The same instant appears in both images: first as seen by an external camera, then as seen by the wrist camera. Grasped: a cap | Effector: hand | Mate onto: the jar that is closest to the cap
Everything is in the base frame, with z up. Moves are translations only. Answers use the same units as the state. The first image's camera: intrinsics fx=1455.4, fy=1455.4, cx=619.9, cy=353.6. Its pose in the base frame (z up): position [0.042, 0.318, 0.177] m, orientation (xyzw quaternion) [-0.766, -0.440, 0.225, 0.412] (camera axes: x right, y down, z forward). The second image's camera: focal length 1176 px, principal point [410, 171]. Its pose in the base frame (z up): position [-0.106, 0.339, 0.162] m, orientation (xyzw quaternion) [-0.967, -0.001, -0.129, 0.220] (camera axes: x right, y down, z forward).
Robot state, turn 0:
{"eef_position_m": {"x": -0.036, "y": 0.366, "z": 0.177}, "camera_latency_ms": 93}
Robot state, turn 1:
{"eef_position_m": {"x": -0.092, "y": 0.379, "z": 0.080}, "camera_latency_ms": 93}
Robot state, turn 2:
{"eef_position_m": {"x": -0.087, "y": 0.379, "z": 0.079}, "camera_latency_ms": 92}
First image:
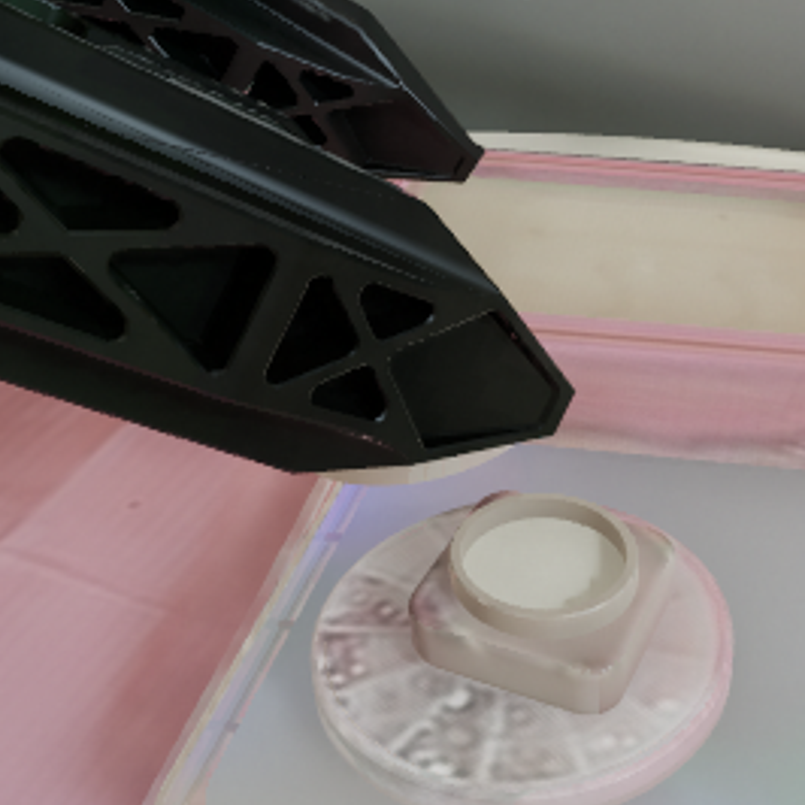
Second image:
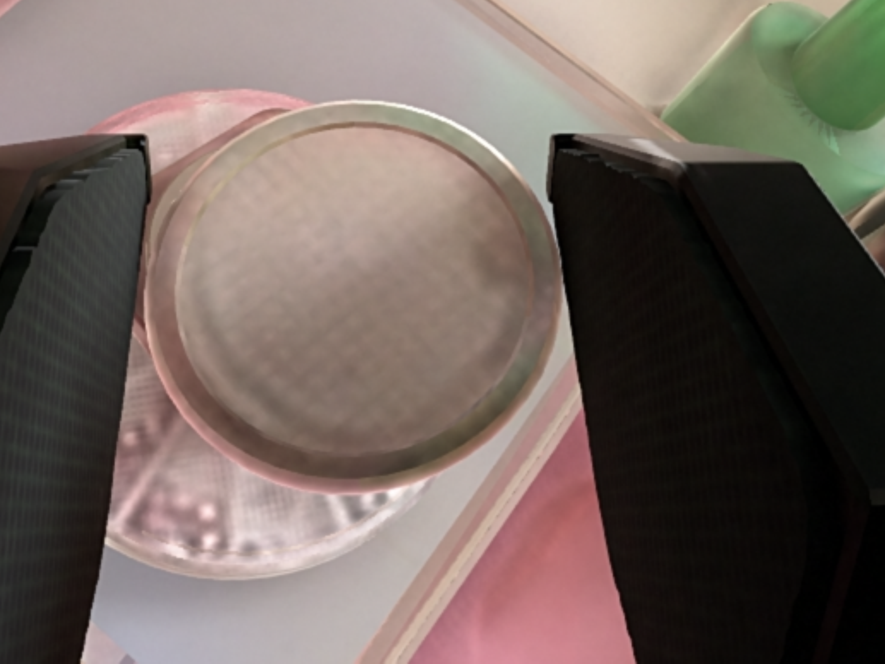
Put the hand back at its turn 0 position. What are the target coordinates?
{"x": -0.036, "y": 0.366, "z": 0.177}
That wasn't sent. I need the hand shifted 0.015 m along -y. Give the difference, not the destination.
{"x": 0.000, "y": -0.015, "z": 0.000}
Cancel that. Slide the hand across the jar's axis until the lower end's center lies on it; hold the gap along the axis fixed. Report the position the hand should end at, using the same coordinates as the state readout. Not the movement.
{"x": -0.089, "y": 0.396, "z": 0.079}
